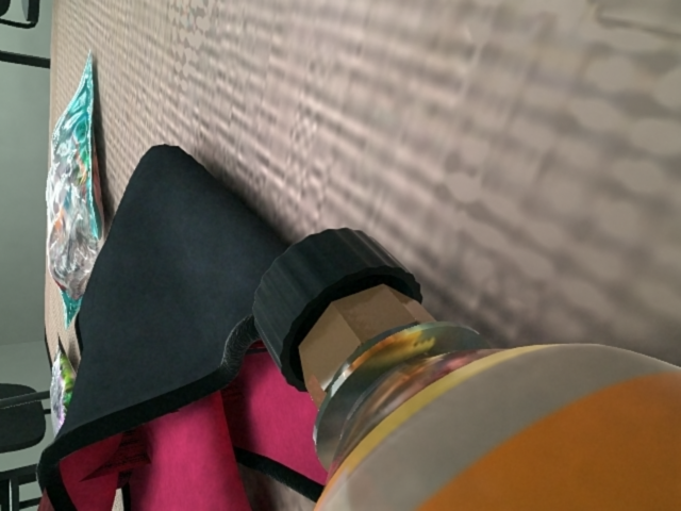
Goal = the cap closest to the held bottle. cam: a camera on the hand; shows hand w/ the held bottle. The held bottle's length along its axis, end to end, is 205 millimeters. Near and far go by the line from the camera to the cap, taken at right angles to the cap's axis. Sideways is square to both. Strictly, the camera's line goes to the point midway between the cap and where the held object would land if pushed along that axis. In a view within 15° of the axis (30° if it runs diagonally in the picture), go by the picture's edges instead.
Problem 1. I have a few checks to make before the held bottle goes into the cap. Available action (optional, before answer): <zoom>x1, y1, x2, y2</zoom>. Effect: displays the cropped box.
<zoom>160, 151, 520, 511</zoom>
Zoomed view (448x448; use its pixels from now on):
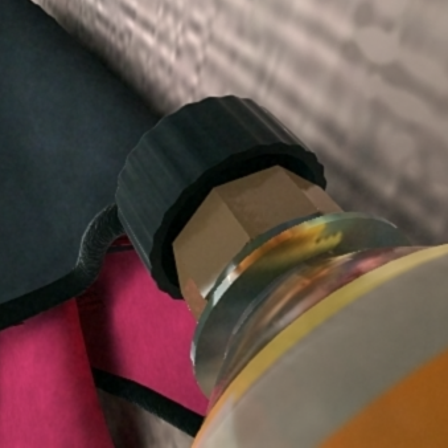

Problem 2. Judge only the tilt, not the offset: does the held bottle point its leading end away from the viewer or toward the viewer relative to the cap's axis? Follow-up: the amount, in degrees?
Away, 8°

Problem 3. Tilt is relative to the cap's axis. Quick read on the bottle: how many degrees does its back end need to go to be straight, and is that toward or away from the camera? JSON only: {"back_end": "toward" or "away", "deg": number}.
{"back_end": "away", "deg": 8}

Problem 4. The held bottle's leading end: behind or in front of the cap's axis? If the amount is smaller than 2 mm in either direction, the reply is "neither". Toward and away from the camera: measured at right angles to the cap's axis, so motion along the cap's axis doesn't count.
neither

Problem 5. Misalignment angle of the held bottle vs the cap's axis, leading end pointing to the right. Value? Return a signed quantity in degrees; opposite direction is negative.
2

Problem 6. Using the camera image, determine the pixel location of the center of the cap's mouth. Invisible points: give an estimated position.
[243, 227]

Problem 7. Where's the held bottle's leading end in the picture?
[251, 239]

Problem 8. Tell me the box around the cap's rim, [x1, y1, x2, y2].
[162, 153, 316, 293]

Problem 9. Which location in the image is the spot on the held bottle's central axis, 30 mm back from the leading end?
[367, 399]

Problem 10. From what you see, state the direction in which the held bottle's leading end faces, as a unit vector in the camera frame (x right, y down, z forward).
[-0.41, -0.48, 0.78]

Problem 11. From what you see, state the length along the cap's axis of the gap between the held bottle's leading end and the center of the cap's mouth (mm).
2.7 mm

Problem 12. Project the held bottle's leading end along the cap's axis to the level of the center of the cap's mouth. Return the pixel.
[242, 228]

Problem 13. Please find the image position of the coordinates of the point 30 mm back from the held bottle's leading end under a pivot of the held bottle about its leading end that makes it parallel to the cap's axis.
[381, 405]

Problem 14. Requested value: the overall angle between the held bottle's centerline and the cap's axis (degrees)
8°
